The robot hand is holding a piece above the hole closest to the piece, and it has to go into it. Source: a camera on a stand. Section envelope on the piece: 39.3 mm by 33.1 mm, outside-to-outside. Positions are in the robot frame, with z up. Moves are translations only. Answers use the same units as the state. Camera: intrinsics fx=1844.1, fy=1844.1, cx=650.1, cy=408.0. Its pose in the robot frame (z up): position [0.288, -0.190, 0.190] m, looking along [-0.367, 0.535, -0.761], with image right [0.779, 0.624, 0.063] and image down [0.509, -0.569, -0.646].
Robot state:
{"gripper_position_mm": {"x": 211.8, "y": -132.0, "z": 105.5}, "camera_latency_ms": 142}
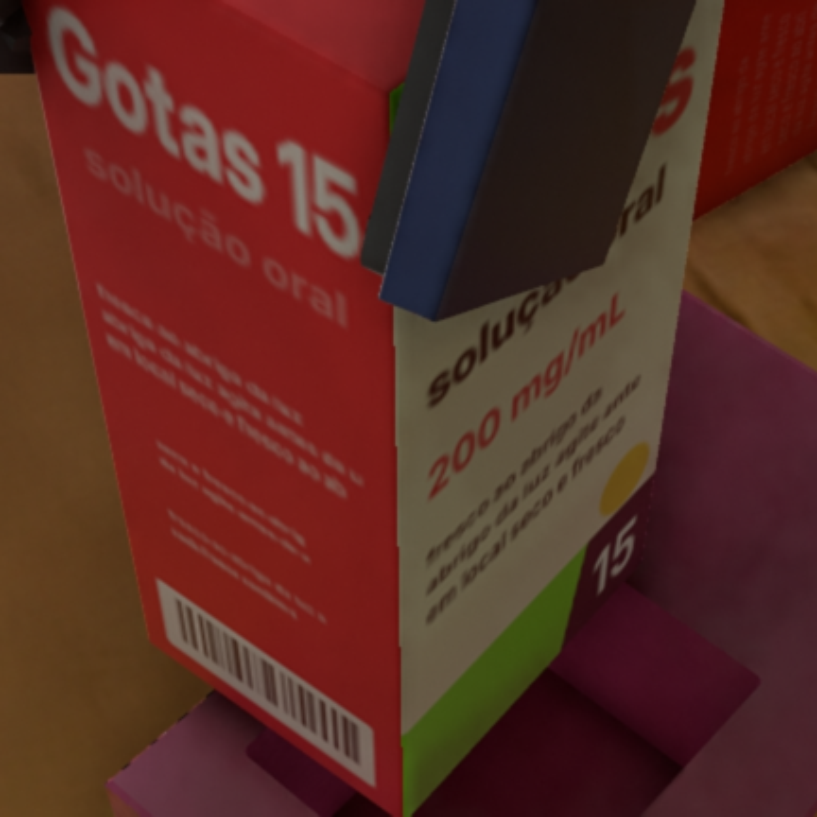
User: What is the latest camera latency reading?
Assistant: 142 ms

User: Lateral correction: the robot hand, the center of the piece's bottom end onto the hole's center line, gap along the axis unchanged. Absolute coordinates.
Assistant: {"x": 228.3, "y": -134.2, "z": 105.5}
